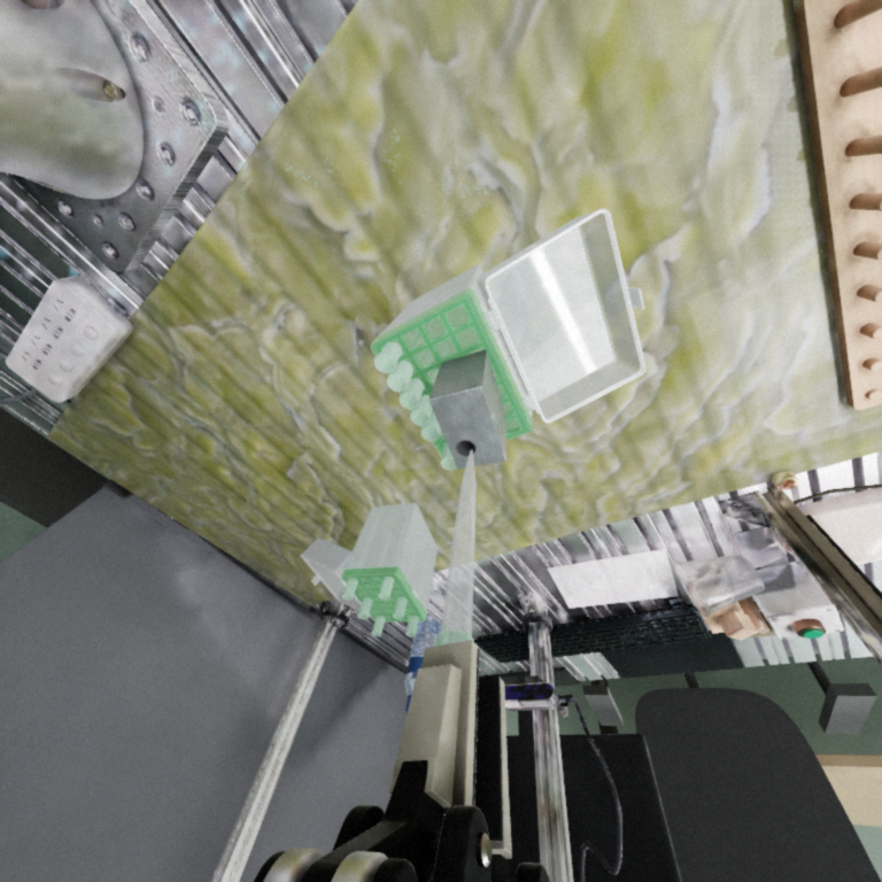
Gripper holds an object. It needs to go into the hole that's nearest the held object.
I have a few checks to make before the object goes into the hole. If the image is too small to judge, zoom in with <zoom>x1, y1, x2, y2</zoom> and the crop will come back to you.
<zoom>420, 390, 540, 510</zoom>
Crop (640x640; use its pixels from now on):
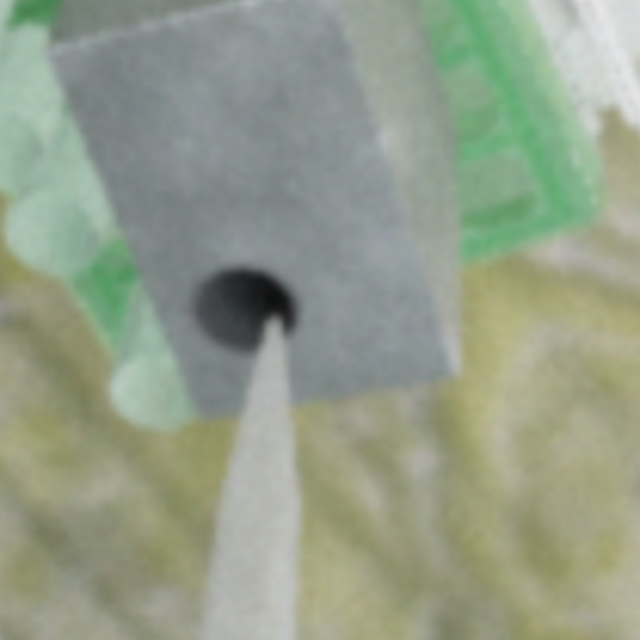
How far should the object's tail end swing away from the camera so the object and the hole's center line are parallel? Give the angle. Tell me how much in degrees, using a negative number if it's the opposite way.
+6
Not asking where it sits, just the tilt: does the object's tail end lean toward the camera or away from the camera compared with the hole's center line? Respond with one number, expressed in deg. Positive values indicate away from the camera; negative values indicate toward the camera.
-6
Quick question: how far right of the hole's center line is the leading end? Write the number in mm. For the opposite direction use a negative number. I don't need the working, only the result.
+4.0
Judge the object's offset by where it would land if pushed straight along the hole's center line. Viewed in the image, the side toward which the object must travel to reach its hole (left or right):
Left
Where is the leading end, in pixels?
[274, 323]
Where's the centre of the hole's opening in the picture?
[244, 310]
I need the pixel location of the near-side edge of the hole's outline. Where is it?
[249, 270]
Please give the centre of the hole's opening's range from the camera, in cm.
23.0 cm
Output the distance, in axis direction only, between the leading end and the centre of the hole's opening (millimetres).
2.4 mm
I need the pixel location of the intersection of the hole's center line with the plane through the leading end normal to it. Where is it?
[242, 321]
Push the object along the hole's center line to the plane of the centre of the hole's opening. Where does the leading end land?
[276, 312]
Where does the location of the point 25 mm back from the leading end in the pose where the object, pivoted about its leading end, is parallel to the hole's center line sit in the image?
[257, 457]
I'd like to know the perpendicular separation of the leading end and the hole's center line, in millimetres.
4.0 mm
